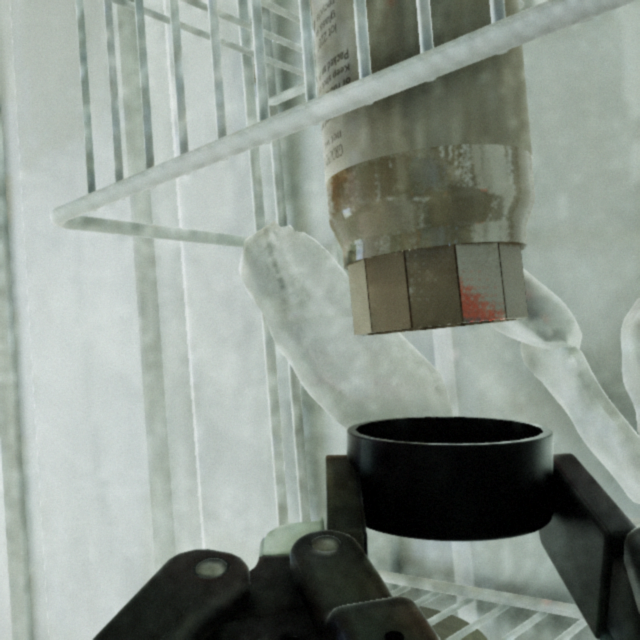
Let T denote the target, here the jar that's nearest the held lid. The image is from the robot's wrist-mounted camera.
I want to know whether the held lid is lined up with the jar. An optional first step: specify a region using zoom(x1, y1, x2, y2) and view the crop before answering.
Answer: zoom(250, 200, 640, 590)
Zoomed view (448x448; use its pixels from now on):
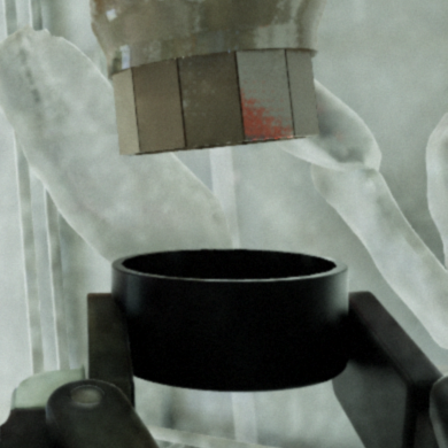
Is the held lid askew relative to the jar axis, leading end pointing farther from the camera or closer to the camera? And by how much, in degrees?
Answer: closer, 1°
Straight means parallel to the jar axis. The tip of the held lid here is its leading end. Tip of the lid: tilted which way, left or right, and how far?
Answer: 5° to the right
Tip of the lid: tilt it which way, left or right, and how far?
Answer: 5° to the left
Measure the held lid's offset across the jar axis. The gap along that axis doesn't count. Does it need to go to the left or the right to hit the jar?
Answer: right
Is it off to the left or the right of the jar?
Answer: left
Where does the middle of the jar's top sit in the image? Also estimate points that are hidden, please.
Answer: (218, 146)
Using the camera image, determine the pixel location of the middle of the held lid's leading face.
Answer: (226, 262)
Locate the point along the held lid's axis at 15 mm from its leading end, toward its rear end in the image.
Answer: (228, 340)
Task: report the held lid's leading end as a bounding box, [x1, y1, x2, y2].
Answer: [111, 248, 348, 281]
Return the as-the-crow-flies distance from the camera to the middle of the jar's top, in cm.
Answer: 16.5 cm
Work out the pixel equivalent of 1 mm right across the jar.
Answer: 5.1
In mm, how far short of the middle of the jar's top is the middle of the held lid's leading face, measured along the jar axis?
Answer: 22.5 mm
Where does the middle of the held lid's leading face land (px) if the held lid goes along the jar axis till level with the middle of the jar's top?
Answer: (215, 146)
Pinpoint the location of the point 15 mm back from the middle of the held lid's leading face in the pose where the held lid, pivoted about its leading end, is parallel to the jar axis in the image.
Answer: (234, 340)
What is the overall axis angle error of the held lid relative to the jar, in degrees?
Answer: 5°
